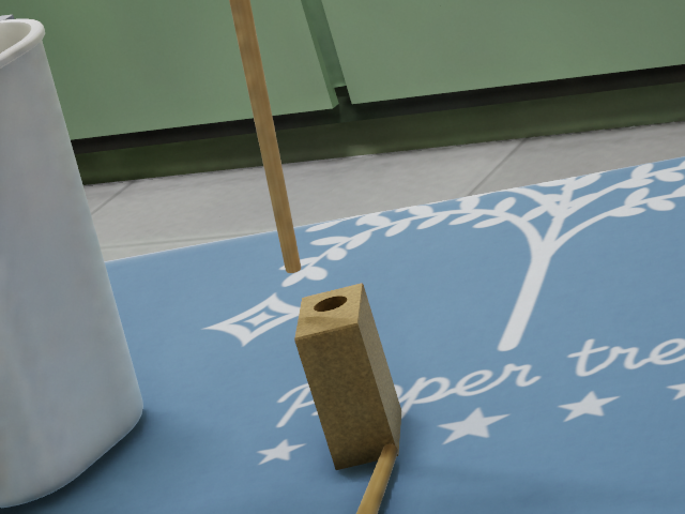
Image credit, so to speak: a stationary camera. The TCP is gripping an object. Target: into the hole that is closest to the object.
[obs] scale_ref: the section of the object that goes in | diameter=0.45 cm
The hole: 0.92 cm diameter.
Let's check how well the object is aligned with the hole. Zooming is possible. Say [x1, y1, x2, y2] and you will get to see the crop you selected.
[180, 180, 390, 390]
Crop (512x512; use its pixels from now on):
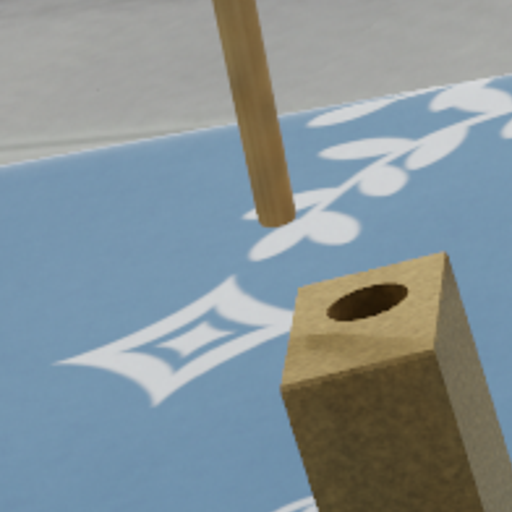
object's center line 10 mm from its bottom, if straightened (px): [251, 138]

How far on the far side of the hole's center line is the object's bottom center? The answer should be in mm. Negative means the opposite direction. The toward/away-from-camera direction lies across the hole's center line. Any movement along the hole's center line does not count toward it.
-3.0

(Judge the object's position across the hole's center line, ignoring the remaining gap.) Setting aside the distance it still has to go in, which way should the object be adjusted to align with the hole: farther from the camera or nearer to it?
Farther
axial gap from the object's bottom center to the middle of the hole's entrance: 12.8 mm
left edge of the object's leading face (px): [259, 227]
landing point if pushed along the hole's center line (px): [312, 329]
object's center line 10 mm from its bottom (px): [260, 134]

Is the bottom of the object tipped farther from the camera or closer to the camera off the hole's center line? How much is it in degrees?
3° closer
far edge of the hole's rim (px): [362, 287]

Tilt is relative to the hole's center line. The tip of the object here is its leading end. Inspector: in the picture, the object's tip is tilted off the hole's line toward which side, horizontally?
Left

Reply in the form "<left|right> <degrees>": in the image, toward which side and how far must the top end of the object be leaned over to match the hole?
left 6
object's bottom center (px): [278, 223]
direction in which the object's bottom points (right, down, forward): [0.18, 0.94, 0.29]
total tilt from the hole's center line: 7°
